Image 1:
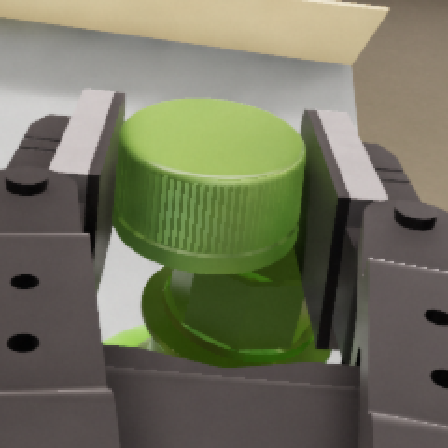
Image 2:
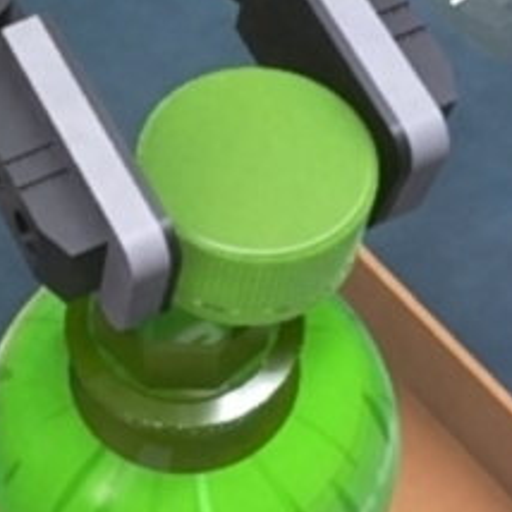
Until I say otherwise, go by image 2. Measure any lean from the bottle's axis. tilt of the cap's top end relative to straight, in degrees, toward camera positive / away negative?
-2.8°
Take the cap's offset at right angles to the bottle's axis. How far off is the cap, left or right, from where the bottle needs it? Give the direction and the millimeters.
7.3 mm right
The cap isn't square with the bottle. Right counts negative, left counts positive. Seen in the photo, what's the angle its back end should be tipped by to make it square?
5.0°
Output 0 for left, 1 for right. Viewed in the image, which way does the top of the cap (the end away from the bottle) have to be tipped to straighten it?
0
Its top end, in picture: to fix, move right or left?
left
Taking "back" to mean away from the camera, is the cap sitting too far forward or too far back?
too far back
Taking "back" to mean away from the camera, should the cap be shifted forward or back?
forward
